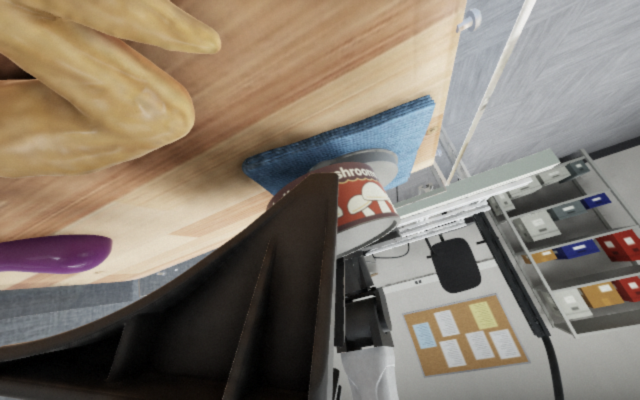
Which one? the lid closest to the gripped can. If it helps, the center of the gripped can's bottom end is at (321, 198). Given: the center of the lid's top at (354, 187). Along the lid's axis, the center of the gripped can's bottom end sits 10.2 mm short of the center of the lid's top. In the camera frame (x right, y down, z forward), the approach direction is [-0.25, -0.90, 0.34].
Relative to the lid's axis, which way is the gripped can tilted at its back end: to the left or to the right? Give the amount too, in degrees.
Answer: right, 7°
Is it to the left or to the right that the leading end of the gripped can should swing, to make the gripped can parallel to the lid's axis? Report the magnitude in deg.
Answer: right, 7°
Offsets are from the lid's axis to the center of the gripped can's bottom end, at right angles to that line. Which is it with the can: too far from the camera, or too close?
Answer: Too close to the camera, 26.1 mm.
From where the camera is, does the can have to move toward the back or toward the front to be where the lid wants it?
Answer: back
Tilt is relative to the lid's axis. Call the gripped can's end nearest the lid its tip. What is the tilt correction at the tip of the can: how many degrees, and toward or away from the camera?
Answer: 2° toward the camera
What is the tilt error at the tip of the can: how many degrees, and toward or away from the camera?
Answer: 2° away from the camera
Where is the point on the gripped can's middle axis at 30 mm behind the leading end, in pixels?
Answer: (342, 246)
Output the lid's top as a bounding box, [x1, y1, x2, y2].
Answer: [310, 161, 399, 205]
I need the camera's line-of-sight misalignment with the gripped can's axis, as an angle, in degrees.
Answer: 67°
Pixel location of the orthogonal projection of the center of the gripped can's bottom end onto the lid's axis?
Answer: (358, 200)
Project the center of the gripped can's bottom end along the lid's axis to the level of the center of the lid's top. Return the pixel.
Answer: (317, 182)
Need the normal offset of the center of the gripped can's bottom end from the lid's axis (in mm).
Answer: 33.7 mm
